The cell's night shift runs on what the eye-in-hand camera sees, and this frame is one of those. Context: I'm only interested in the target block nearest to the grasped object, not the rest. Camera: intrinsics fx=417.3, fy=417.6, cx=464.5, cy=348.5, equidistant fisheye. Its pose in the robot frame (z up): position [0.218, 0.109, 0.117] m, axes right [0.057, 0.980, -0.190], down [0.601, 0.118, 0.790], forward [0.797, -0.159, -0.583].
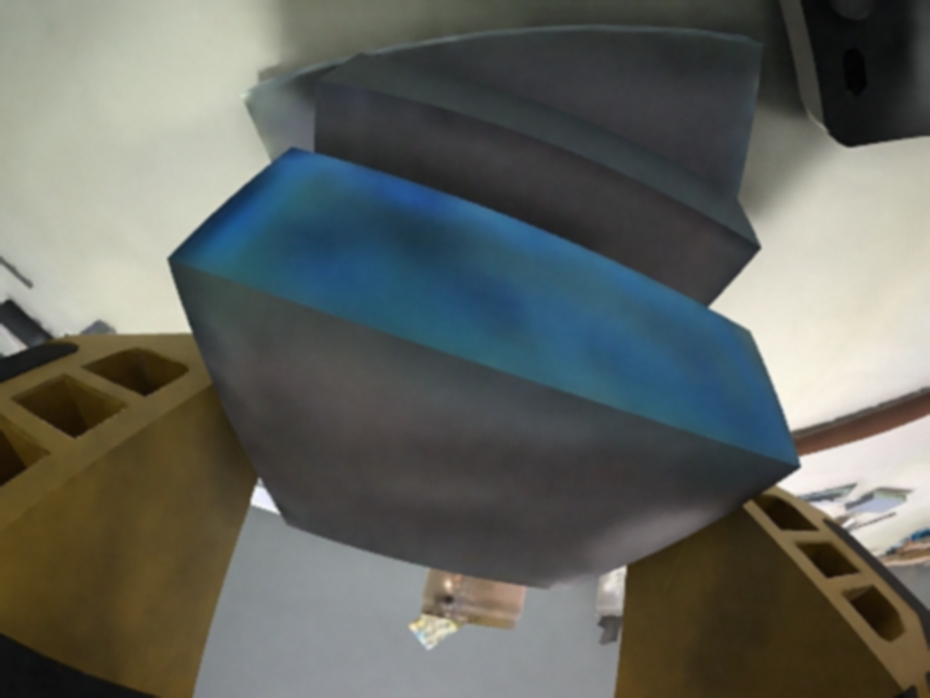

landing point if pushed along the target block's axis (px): (503, 283)

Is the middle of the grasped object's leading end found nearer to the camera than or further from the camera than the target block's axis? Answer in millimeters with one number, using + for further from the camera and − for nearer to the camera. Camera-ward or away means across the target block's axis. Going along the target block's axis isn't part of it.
0.5
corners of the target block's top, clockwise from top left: (315, 79), (768, 250), (608, 405), (316, 315)

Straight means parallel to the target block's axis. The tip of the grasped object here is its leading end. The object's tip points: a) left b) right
a

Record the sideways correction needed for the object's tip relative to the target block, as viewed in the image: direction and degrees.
Right, 3°
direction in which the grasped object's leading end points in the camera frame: [0.13, -0.72, 0.68]

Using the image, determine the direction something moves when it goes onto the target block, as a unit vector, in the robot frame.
[0.00, 0.00, -1.00]

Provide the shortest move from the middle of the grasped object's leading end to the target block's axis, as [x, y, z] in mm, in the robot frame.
[-0.4, 0.6, 0.0]
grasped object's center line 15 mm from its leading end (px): (471, 473)
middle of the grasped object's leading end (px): (481, 398)

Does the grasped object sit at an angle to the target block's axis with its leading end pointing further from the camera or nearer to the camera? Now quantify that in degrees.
further, 7°

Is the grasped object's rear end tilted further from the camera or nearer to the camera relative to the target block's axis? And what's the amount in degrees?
nearer, 7°
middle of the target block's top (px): (506, 282)

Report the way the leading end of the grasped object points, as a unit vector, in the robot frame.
[0.12, -0.07, -0.99]
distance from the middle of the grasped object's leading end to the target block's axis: 0.8 mm
